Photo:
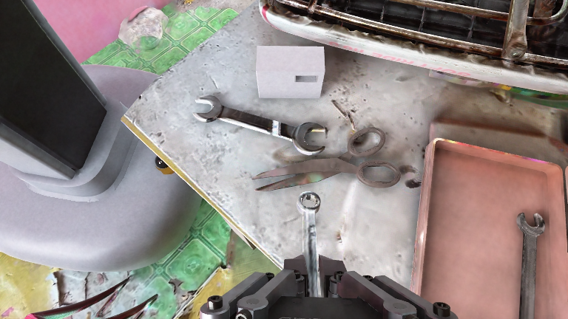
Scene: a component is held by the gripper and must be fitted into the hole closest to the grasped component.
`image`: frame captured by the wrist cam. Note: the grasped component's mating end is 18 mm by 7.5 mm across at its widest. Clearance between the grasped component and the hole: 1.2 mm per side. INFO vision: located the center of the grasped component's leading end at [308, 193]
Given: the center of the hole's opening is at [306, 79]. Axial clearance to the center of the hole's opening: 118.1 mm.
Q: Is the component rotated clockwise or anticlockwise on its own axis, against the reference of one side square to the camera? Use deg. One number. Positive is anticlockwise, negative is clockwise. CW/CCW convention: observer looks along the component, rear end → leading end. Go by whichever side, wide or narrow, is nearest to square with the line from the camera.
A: -4.5
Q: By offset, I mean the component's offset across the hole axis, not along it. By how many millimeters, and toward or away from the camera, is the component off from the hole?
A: 13.4 mm toward the camera.
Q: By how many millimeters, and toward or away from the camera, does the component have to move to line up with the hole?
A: 13.4 mm away from the camera.
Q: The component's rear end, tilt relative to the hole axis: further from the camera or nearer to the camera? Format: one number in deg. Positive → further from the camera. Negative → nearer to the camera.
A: -18.2
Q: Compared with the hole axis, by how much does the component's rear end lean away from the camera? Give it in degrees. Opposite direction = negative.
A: -18.2
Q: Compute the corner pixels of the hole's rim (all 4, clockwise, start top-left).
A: [295, 75], [317, 75], [316, 82], [295, 82]
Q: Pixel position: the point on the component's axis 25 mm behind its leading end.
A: [309, 221]
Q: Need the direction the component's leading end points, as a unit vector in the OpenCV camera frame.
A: [0.01, -0.76, 0.65]
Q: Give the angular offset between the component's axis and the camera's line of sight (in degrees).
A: 55.7°
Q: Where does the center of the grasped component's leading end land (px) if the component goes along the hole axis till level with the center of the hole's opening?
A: [306, 70]
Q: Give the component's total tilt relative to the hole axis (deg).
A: 18.2°
